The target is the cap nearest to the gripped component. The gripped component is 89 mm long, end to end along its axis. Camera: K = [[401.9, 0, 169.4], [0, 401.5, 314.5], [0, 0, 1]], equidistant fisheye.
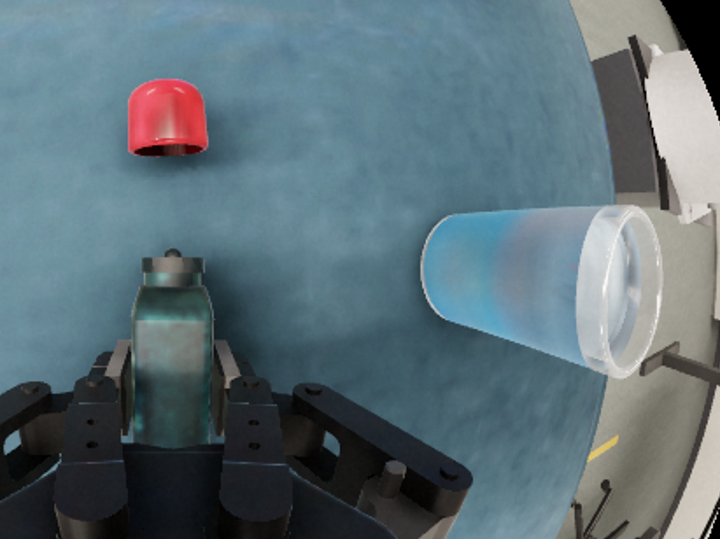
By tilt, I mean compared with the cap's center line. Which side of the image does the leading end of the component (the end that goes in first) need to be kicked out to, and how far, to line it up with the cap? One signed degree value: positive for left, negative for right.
3°
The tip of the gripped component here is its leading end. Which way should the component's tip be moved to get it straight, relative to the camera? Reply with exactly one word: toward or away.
toward
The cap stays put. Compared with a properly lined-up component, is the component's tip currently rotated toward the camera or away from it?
The tip is rotated 7° away from the camera.
